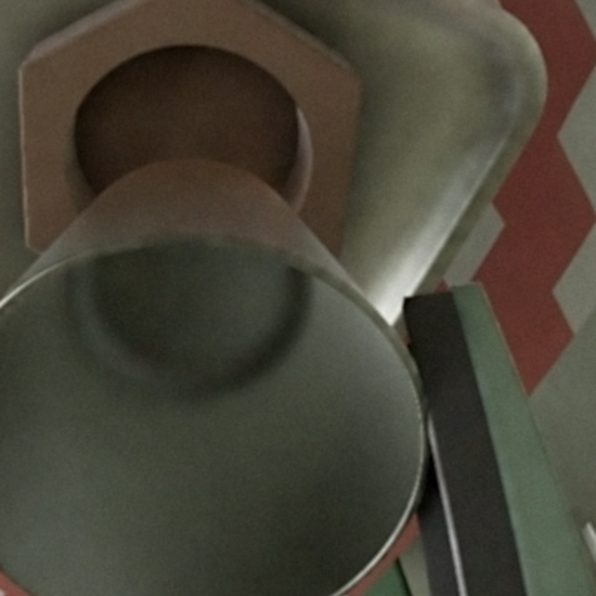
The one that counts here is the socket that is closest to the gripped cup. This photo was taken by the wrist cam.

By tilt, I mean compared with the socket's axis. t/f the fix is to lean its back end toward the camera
false
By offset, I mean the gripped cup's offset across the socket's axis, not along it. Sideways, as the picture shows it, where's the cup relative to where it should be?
Too far left
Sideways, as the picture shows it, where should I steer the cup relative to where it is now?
Further right
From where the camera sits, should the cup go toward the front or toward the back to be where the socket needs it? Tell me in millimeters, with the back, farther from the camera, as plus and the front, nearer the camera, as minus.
-16.7 mm
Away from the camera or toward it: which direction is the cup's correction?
Toward the camera.
